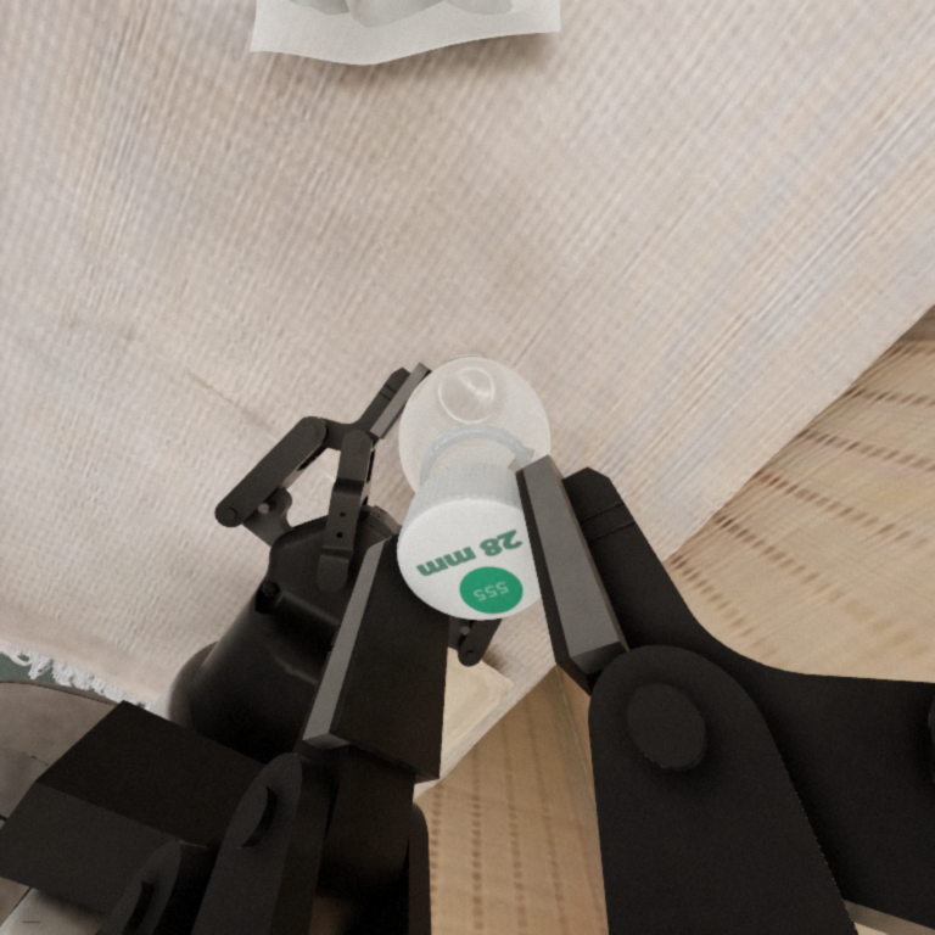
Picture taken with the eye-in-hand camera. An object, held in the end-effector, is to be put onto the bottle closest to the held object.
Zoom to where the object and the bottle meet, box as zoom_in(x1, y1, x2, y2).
zoom_in(340, 410, 560, 630)
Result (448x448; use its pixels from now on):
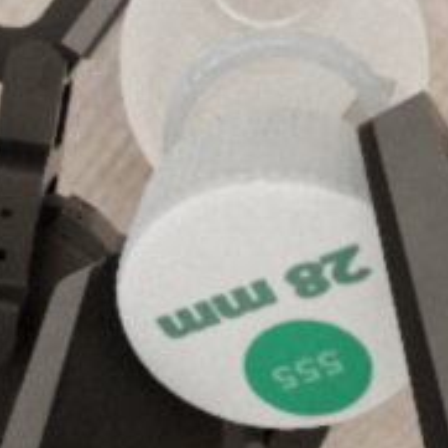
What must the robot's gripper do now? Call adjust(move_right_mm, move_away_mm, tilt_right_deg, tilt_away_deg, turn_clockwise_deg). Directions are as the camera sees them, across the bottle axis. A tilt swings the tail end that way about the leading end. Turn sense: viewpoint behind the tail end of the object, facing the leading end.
adjust(0.4, -2.3, 5, -8, 0)
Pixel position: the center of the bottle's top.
[283, 194]
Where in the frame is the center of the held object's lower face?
[281, 233]
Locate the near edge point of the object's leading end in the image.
[273, 104]
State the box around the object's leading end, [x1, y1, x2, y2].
[141, 105, 425, 341]
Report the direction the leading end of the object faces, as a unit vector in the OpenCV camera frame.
[0.08, -0.44, 0.89]
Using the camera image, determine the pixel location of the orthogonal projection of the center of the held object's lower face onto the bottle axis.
[284, 214]
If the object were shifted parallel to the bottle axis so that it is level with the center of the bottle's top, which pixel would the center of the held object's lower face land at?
[280, 212]
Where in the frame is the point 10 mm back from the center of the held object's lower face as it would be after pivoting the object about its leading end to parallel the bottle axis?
[283, 283]
